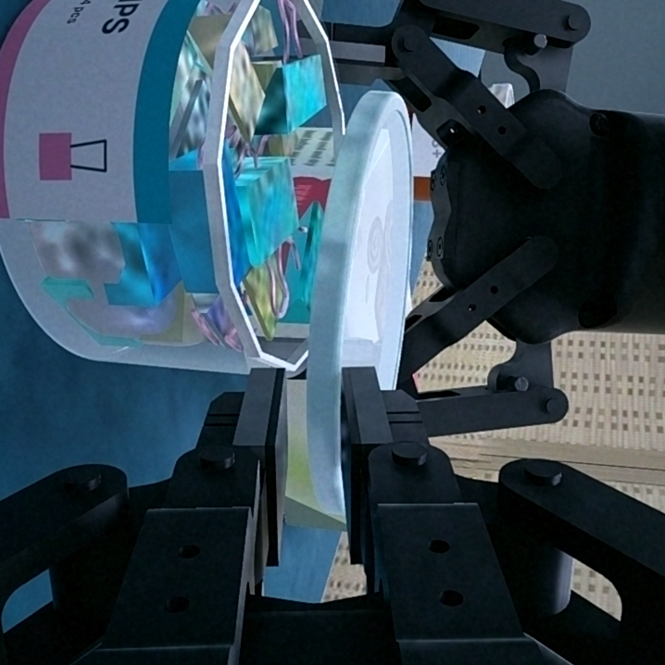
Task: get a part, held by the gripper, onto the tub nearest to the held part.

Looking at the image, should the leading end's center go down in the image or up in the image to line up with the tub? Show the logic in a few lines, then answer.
Leading end at (358, 306), tub at (297, 184)
Gap along the axis ≈ 17.5 mm
Pushed straight on, it lands at (292, 303)
Its miss has a component of 119.0 px down in the image
Scale that way ≈ 3.97 px/mm
Offset = 119.0 / 3.97 = 30.0 mm
=> up
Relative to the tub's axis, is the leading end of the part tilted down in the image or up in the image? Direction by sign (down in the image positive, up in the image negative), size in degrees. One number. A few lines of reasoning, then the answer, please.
Leading end at (358, 306)
10 mm back along its center line: (398, 310)
If it were straight, that would be at (398, 307)
The difference has a component of 2.8 px down in the image
At about 4.06 px/mm, that's 2.8 / 4.06 = 0.7 mm
Its rear end leans asin(0.7 / 10) = 4° that way, so its leading end points up in the image
=> -4
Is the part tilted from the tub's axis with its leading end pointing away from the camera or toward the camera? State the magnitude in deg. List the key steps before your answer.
If it were straight, the part would be seen about 75° from end-on
It's seen about 80° from end-on
Its rear end leans 80 - 75 = 5° away from the camera, so its leading end points toward the camera
=> toward, 5 degrees
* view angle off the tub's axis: 71 degrees
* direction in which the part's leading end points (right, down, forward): [-0.98, -0.11, 0.19]
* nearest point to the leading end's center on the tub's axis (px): (364, 184)
